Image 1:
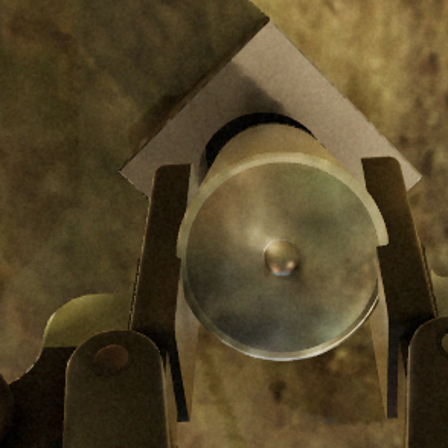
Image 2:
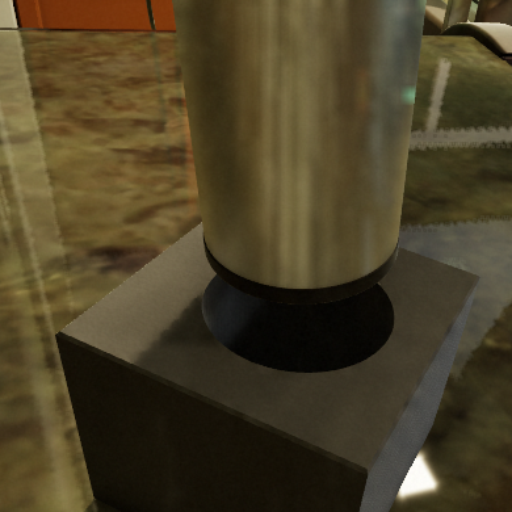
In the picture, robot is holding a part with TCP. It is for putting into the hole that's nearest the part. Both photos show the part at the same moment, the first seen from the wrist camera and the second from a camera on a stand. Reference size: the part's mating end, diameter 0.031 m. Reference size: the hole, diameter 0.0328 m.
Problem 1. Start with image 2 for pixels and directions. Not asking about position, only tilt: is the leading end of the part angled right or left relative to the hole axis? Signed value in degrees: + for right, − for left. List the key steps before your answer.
Leading end at (302, 242)
30 mm back along its center line: (300, 49)
If it were straight, that would be at (320, 46)
The difference has a component of 19.5 px left
At about 7.77 px/mm, that's 19.5 / 7.77 = 2.5 mm
Its rear end leans asin(2.5 / 30) = 5° that way, so its leading end points right
Final answer: +5

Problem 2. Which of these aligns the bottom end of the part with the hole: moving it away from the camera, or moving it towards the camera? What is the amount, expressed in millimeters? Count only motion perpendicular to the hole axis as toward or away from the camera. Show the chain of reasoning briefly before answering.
Leading end at (302, 242), hole at (299, 305)
Gap along the axis ≈ 11.3 mm
Pushed straight in, it lands at (297, 298)
Its miss has a component of 7.3 px away from the camera
Scale that way ≈ 3.59 px/mm
Offset = 7.3 / 3.59 = 2.0 mm
Final answer: towards, 2.0 mm

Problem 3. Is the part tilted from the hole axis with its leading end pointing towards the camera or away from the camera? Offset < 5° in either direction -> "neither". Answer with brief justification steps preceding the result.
If it were straight, the part would be seen about 57° from end-on
It's seen about 54° from end-on
Its rear end leans 57 - 54 = 3° towards the camera, so its leading end points away from the camera
Final answer: neither
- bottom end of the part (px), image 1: (273, 188)
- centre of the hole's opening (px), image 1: (263, 177)
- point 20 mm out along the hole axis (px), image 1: (264, 195)
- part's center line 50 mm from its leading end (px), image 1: (277, 222)
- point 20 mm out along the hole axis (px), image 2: (309, 201)
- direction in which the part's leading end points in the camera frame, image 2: [-0.04, 0.68, 0.73]
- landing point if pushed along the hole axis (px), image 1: (271, 178)

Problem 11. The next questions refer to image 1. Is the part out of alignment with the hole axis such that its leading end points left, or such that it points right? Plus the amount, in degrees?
right, 1°

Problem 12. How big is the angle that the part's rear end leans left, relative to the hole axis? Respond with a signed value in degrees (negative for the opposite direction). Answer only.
+1
